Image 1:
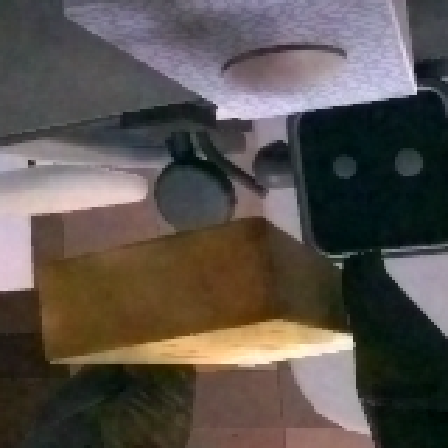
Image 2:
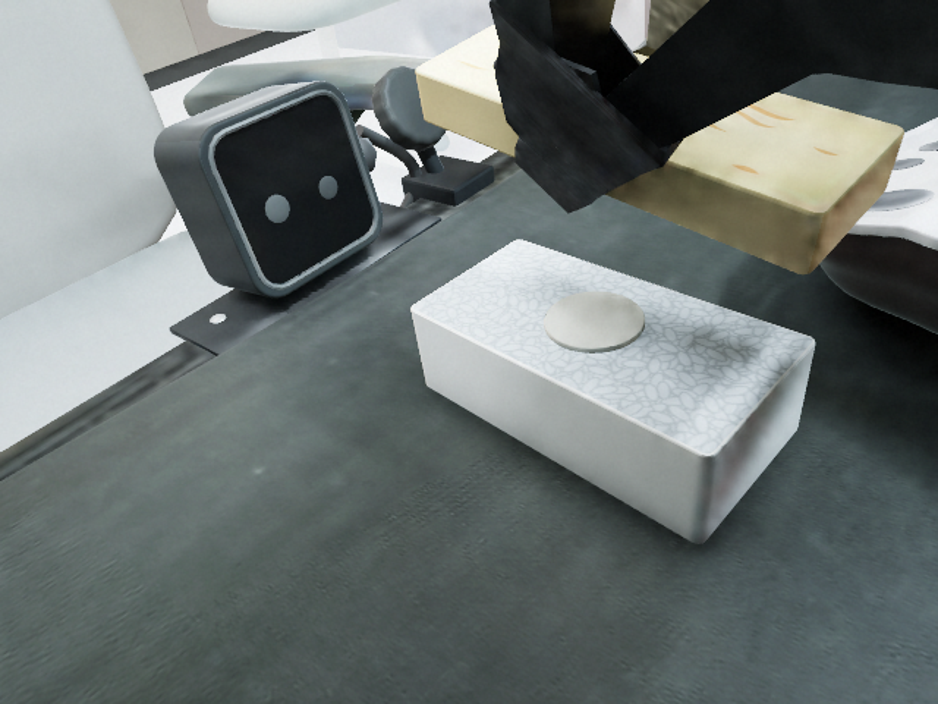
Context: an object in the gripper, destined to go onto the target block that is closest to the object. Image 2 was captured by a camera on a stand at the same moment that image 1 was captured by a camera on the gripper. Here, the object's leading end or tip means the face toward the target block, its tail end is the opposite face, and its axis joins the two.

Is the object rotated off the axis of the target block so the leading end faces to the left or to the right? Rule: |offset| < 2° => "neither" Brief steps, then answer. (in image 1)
Leading end at [249, 276]
10 mm back along its center line: [260, 345]
If it were straight, that would be at [255, 346]
The difference has a component of 5.2 px to the right
At about 7.02 px/mm, that's 5.2 / 7.02 = 0.7 mm
Its tail end leans asin(0.7 / 10) = 4° that way, so its leading end points to the left
Answer: left

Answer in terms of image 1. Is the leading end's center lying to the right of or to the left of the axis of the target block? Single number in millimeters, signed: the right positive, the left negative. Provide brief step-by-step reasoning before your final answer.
Leading end at [249, 276], target block at [285, 71]
Gap along the axis ≈ 30.0 mm
Pushed straight on, it lands at [232, 76]
Its miss has a component of 53.3 px to the left
Scale that way ≈ 6.6 px/mm
Offset = 53.3 / 6.6 = 8.1 mm
Answer: -8.1

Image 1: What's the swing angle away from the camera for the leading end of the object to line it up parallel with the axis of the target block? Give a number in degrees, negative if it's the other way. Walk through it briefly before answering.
If it were straight, the object would be seen about 90° from end-on
It's seen about 81° from end-on
Its tail end leans 90 - 81 = 9° nearer to the camera, so its leading end points further from the camera
Answer: -9
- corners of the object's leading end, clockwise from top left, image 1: [29, 259], [261, 207], [372, 285], [244, 309]
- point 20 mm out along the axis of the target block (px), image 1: [298, 202]
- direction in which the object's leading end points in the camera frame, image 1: [-0.15, -0.94, 0.31]
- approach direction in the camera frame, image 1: [-0.08, -0.98, 0.17]
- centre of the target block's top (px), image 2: [593, 318]
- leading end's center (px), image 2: [627, 153]
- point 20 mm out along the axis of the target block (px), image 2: [591, 223]
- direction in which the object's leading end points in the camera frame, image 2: [0.11, 0.68, 0.72]
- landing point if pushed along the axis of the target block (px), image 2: [625, 301]

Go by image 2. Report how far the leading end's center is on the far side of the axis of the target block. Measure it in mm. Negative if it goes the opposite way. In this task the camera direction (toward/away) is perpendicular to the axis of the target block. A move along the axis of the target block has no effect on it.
5.5

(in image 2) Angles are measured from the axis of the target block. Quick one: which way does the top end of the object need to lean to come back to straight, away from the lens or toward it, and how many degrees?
Away from the lens, 9°

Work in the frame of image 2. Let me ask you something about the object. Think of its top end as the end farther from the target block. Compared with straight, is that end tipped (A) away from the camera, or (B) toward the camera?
B
